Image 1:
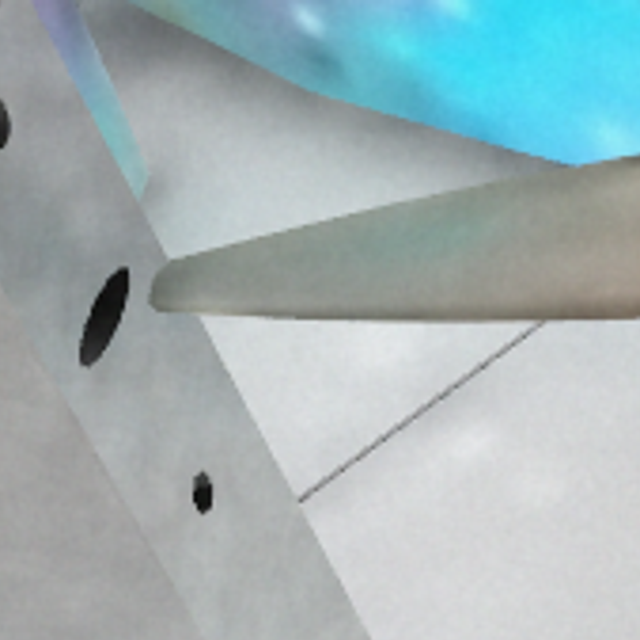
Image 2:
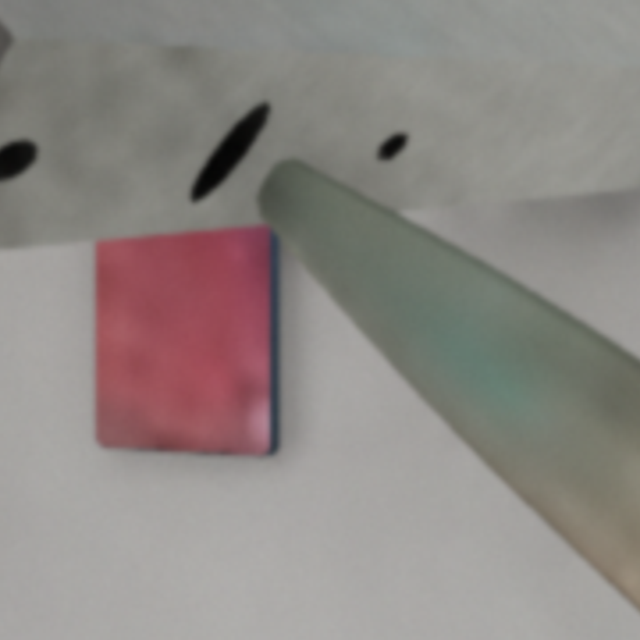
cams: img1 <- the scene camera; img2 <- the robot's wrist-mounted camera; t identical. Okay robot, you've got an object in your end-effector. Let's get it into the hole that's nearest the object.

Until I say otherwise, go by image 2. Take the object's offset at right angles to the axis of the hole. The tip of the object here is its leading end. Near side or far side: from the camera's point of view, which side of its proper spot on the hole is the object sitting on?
Near side

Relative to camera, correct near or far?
Far

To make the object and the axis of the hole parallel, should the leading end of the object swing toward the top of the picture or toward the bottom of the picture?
Up

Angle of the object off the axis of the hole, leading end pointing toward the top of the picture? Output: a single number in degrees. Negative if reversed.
-6.1

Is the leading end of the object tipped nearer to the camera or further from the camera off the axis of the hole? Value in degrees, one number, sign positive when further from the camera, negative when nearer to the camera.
0.8
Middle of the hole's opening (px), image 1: [104, 317]
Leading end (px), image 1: [155, 286]
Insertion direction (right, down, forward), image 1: [-0.88, 0.00, 0.47]
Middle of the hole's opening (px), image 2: [230, 152]
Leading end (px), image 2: [268, 180]
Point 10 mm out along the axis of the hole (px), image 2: [307, 229]
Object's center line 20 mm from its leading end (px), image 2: [439, 318]
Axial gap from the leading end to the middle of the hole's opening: 0.0053 m
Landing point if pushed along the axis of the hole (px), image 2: [226, 139]
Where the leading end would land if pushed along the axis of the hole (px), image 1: [103, 290]
